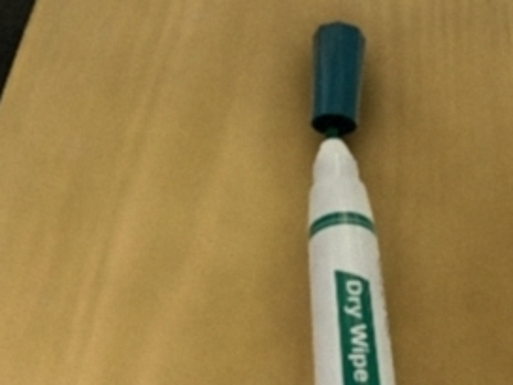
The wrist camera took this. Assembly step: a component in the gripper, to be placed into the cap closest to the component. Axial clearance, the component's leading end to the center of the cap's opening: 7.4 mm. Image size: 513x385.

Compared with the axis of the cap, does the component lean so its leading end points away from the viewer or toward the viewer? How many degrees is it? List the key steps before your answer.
If it were straight, the component would be seen about 60° from end-on
It's seen about 47° from end-on
Its tail end leans 60 - 47 = 13° toward the viewer, so its leading end points away from the viewer
Final answer: away, 13 degrees
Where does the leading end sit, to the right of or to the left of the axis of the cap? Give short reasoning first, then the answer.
Leading end at (330, 129), cap at (333, 125)
Gap along the axis ≈ 7.4 mm
Pushed straight in, it lands at (331, 108)
Its miss has a component of 3.1 px to the left
Scale that way ≈ 3.32 px/mm
Offset = 3.1 / 3.32 = 0.9 mm
Final answer: left
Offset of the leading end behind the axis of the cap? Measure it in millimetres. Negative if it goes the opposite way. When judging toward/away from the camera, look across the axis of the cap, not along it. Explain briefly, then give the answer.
Leading end at (330, 129), cap at (333, 125)
Gap along the axis ≈ 7.4 mm
Pushed straight in, it lands at (331, 108)
Its miss has a component of 16.6 px toward the viewer
Scale that way ≈ 1.69 px/mm
Offset = 16.6 / 1.69 = 9.8 mm
Final answer: -9.8
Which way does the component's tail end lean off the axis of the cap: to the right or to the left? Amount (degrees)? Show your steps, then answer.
Leading end at (330, 129)
50 mm back along its center line: (344, 272)
If it were straight, that would be at (318, 291)
The difference has a component of 24.0 px to the right
At about 3.83 px/mm, that's 24.0 / 3.83 = 6.3 mm
Its tail end leans asin(6.3 / 50) = 7° that way, so its leading end points to the left
Final answer: right, 7 degrees
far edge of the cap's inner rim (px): (333, 135)
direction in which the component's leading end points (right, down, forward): [-0.01, -0.90, 0.45]
